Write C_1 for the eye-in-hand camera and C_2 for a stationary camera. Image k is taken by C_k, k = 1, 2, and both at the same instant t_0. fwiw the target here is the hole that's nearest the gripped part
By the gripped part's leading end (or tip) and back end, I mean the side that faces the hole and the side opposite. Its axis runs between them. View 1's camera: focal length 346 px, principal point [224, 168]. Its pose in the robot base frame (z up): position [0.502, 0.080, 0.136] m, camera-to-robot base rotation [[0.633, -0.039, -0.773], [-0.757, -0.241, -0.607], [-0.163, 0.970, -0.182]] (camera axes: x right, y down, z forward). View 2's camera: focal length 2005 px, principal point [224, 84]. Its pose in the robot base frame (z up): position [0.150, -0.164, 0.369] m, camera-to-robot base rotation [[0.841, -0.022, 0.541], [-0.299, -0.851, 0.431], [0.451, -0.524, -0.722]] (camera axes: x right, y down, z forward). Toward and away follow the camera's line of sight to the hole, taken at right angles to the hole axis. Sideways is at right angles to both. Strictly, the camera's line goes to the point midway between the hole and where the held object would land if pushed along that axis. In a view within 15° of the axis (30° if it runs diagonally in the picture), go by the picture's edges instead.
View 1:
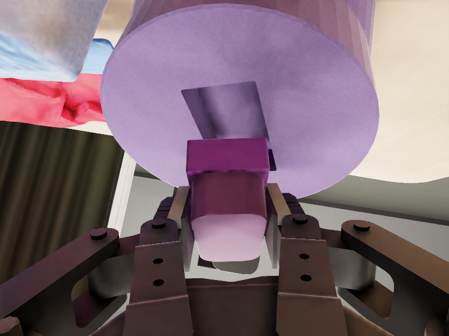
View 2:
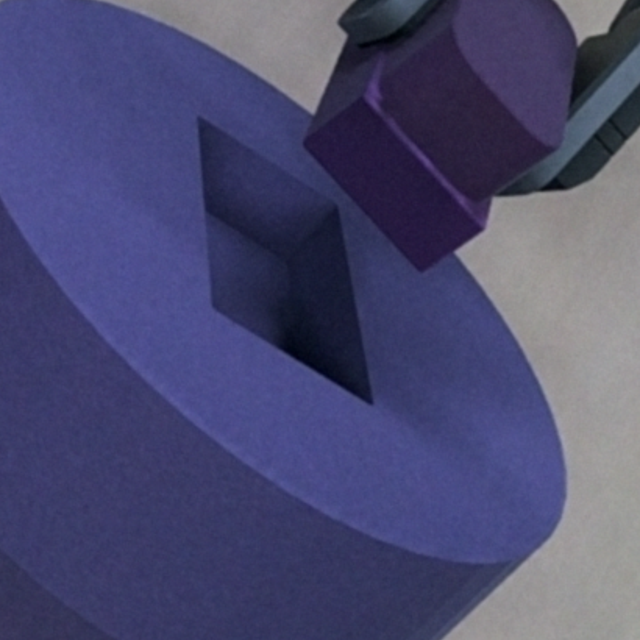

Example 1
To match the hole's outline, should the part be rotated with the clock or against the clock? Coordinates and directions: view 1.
against
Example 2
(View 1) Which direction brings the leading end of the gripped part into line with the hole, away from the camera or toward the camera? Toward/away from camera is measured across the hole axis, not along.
Away
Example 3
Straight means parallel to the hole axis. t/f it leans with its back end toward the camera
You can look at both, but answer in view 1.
false
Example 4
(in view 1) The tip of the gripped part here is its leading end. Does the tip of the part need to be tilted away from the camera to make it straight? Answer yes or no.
yes
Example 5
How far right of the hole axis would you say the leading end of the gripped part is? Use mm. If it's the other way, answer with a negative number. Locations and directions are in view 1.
0.3
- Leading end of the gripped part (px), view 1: [227, 176]
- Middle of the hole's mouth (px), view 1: [233, 134]
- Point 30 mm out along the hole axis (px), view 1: [226, 180]
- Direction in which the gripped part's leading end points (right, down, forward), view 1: [-0.02, -0.86, 0.51]
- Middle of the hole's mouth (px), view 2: [280, 251]
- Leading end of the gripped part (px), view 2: [386, 134]
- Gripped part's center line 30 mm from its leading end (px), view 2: [511, 40]
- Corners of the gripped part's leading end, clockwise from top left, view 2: [356, 10], [461, 125], [421, 276], [298, 144]
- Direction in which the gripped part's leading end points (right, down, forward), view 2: [-0.71, 0.57, 0.42]
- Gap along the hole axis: 30.2 mm
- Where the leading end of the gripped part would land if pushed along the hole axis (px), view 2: [285, 245]
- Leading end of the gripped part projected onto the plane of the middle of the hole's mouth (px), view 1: [235, 130]
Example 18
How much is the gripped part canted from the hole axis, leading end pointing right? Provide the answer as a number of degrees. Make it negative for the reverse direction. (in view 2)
-10
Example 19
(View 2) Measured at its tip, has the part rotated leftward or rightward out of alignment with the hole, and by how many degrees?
Leftward, 10°
